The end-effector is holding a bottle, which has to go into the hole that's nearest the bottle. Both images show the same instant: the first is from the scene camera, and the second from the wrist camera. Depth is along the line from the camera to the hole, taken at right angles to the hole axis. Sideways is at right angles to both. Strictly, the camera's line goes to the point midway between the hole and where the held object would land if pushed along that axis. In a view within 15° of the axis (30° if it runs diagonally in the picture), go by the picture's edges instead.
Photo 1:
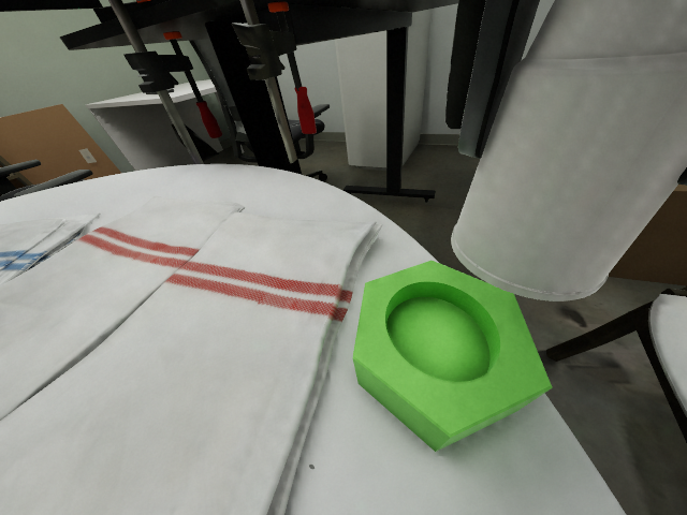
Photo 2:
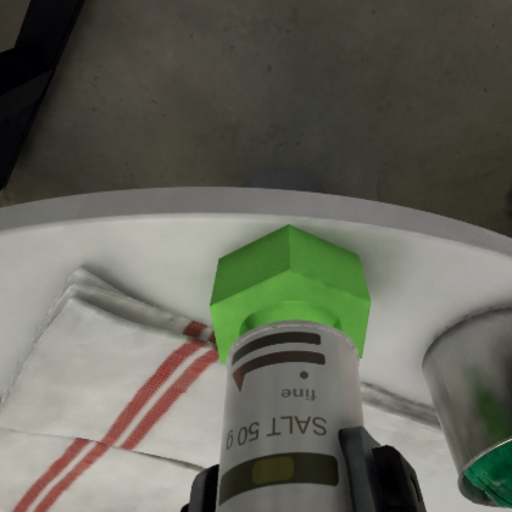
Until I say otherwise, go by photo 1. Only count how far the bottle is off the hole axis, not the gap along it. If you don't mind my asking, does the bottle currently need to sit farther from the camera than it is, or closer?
closer
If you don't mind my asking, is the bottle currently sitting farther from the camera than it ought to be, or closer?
farther
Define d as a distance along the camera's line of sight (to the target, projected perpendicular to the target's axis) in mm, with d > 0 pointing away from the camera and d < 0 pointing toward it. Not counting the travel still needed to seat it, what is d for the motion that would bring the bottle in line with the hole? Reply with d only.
-22.3
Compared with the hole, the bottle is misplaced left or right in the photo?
Right
